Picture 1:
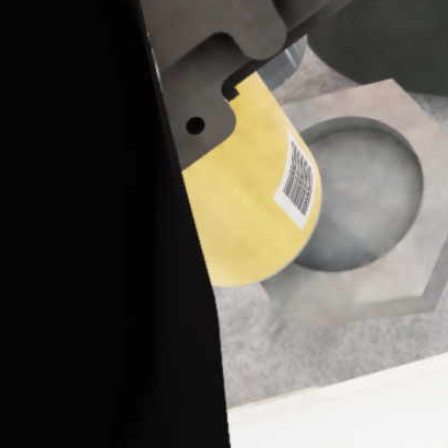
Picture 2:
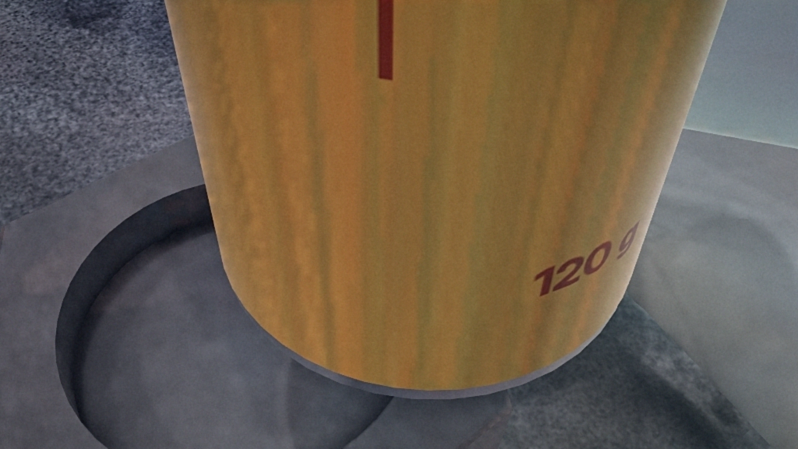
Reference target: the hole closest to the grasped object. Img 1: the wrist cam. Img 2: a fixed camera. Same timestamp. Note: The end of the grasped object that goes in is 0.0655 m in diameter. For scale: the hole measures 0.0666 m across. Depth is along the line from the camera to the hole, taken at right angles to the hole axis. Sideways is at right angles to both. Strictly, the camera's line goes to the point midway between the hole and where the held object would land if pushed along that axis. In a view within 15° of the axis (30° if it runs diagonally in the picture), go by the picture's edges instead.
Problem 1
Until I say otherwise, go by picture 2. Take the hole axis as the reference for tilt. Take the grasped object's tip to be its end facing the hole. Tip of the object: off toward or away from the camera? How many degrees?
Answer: Toward, 5°

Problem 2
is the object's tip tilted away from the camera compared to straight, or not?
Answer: no

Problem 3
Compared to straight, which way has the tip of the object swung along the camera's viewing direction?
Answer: Toward the camera

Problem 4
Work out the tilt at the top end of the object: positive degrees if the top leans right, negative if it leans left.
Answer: -2°

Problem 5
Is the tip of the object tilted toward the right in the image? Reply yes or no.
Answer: yes

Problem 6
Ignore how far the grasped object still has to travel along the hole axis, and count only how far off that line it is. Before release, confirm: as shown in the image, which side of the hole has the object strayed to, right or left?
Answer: Right

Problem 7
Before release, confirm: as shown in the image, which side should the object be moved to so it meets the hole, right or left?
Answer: Left

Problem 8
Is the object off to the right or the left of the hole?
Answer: It's off to the right.

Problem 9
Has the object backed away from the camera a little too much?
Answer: No
